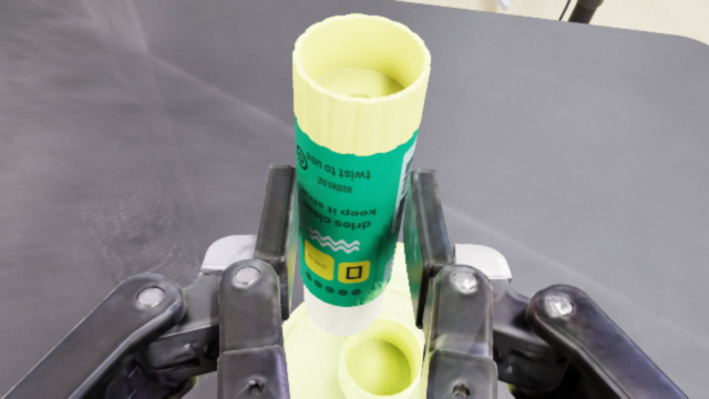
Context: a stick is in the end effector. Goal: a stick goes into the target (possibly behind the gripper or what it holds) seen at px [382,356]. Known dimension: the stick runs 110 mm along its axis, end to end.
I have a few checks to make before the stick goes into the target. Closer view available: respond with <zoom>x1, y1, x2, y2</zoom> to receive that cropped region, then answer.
<zoom>150, 19, 530, 399</zoom>
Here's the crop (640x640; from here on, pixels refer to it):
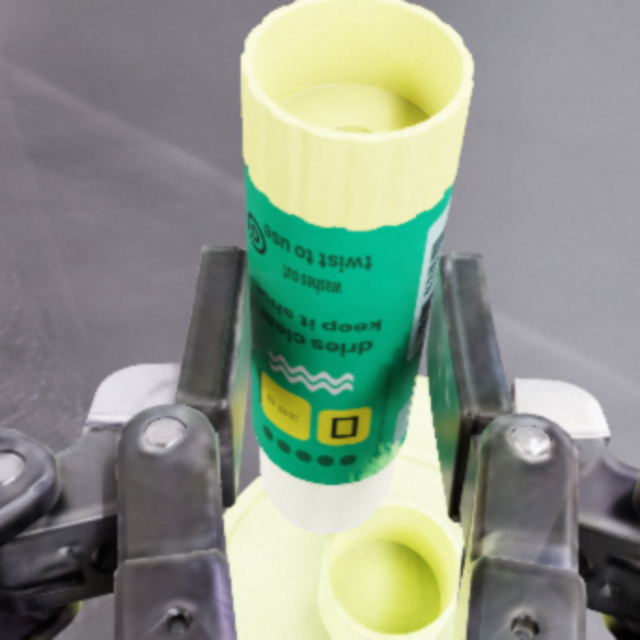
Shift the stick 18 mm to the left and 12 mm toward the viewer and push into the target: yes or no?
No. That move goes the wrong way. Swing the stick's top 10° toward the viewer, pivoting on its leading end. Shift the stick 18 mm to the right and 12 mm toward the viewer. Then guide it straight in.
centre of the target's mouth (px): (393, 568)
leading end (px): (325, 480)
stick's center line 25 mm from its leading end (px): (330, 416)
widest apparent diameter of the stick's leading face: 118 px
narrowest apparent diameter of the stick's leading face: 104 px
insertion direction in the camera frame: [-0.05, 0.47, 0.88]
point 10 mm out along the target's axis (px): (397, 555)
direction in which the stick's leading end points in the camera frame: [-0.05, 0.62, 0.78]
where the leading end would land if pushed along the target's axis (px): (324, 497)
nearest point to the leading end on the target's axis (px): (397, 554)
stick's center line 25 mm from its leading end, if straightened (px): (329, 437)
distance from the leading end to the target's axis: 21 mm
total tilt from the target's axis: 10°
